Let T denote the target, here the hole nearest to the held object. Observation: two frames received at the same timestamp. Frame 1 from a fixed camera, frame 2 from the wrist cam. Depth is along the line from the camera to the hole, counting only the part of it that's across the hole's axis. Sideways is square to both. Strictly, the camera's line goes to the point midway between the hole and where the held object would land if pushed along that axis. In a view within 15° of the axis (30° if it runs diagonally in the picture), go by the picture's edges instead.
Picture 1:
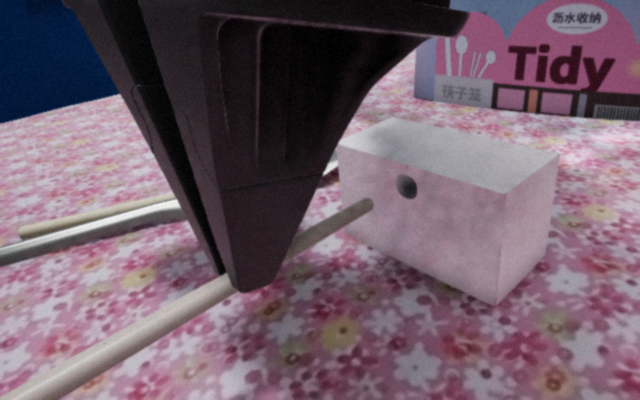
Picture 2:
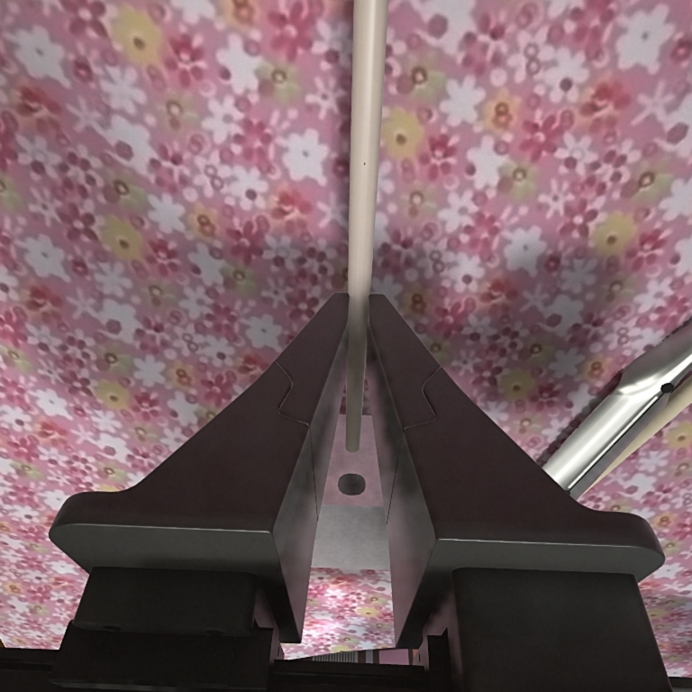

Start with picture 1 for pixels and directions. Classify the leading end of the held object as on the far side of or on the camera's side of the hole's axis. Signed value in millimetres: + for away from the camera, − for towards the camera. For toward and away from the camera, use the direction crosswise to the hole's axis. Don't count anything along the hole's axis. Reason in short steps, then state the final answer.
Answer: Picture 1: leading end at [369, 203], hole at [406, 186]
Picture 2: leading end at [352, 448], hole at [351, 484]
Let g be the gap along the axis, d the offset away from picture 1's camera, and s the offset downward in picture 1
s ≈ -1.5 mm
In picture 1 it looks 12.7 mm out along the axis: 0.73 g + 0.69 d = 12.7
In picture 2 it looks -0.2 mm across the axis (right is positive): 0.77 d - 0.64 s = -0.2
Solving: g = 18.8 mm, d = -1.5 mm
Answer: -1.5
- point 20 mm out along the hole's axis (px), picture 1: [367, 209]
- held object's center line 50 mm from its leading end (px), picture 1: [240, 277]
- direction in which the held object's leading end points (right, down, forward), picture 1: [0.74, -0.39, 0.55]
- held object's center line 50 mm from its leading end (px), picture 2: [358, 306]
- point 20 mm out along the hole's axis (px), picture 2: [353, 440]
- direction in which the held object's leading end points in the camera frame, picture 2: [-0.02, 0.82, 0.57]
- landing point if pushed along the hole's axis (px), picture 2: [350, 489]
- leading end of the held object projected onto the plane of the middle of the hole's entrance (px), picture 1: [406, 181]
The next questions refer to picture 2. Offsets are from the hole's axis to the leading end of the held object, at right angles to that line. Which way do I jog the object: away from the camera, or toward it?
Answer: away
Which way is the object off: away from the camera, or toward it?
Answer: toward
